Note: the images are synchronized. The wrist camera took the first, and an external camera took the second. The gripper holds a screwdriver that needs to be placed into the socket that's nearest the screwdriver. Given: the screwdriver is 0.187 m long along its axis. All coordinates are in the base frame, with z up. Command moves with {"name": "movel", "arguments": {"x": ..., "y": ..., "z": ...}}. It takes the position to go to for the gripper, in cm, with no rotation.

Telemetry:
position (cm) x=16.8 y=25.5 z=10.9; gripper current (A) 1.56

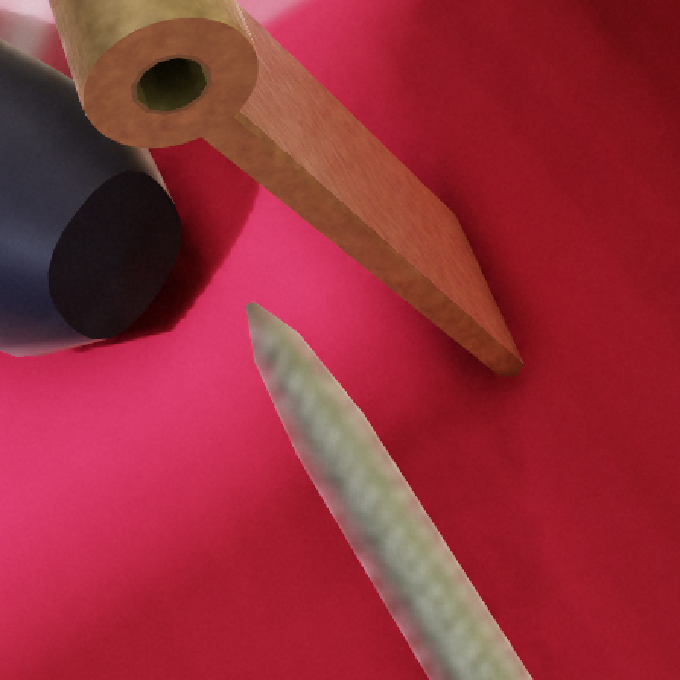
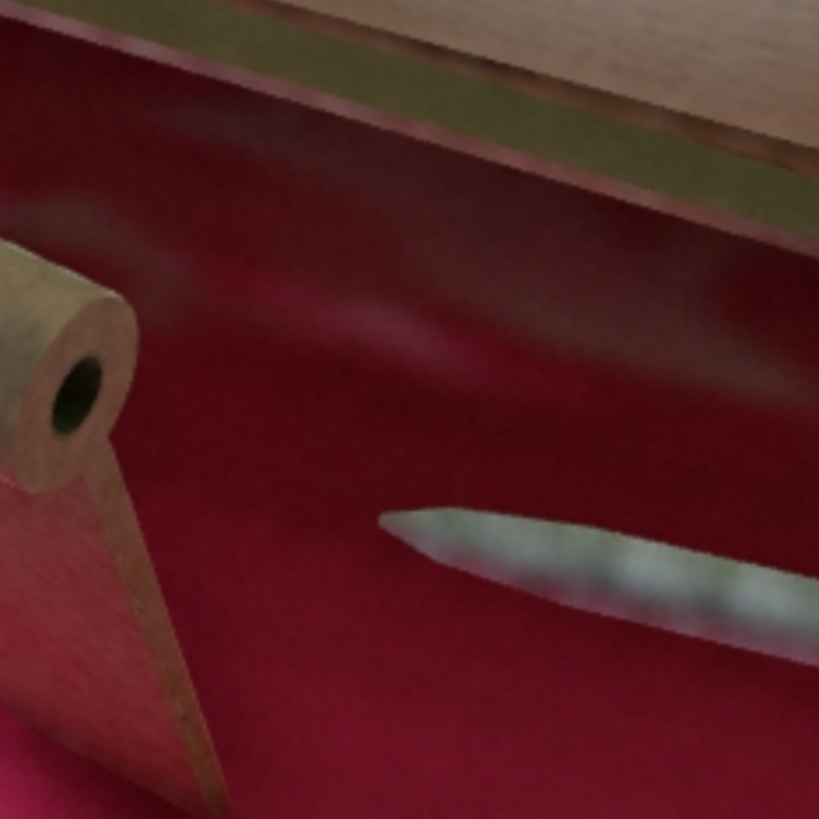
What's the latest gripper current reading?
1.56 A
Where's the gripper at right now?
x=16.8 y=25.5 z=10.9
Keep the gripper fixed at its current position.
{"name": "movel", "arguments": {"x": 16.8, "y": 25.5, "z": 10.9}}
